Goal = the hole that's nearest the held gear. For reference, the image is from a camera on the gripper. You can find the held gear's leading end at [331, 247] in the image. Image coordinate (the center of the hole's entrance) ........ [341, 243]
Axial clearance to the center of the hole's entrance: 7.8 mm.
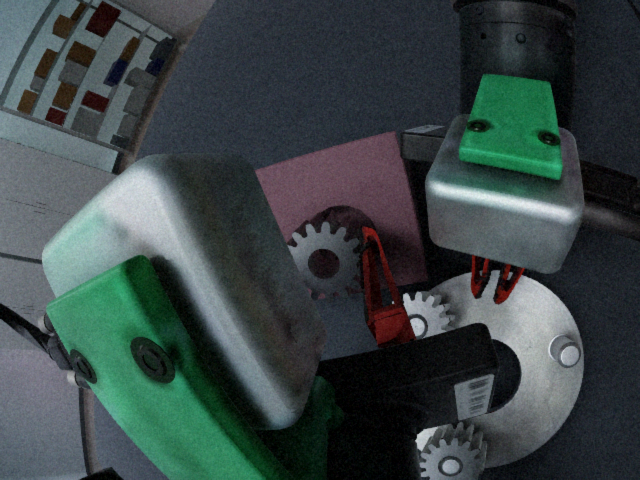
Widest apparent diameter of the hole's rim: 75 px
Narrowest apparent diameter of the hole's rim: 73 px
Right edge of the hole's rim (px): [379, 243]
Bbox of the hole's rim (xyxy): [305, 205, 378, 280]
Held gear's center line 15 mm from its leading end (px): [327, 256]
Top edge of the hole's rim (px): [341, 205]
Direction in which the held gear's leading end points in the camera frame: [0.19, -0.29, 0.94]
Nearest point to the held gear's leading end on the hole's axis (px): [338, 243]
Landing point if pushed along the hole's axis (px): [335, 246]

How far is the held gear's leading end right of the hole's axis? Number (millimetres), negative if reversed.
-3.8

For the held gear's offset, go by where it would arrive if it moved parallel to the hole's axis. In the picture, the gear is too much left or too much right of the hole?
Too much left

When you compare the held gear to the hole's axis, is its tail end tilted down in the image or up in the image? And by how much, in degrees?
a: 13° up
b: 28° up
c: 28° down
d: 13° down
d

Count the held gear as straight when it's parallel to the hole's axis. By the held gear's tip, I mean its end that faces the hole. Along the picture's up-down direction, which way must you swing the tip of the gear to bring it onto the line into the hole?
Downward

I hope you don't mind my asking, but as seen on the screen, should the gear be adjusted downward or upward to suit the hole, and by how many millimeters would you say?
Upward, 2.3 mm

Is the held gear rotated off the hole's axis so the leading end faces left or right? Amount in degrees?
5° left
